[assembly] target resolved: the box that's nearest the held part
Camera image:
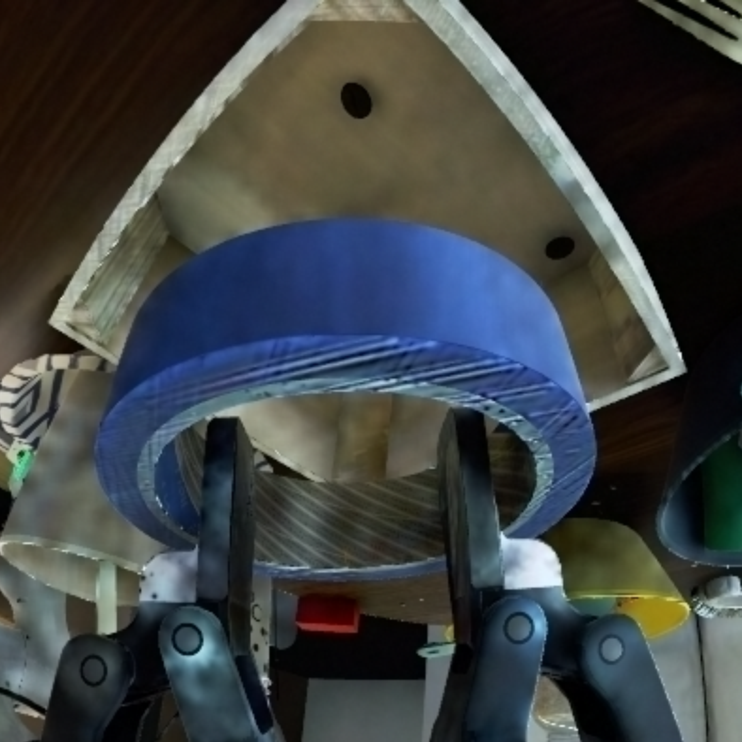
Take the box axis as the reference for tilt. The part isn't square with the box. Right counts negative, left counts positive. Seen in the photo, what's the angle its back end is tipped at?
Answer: -7°

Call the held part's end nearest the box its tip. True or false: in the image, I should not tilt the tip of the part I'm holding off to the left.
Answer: True

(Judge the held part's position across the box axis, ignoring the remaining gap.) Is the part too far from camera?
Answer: No

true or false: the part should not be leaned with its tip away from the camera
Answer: false

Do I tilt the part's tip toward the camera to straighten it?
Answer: No.
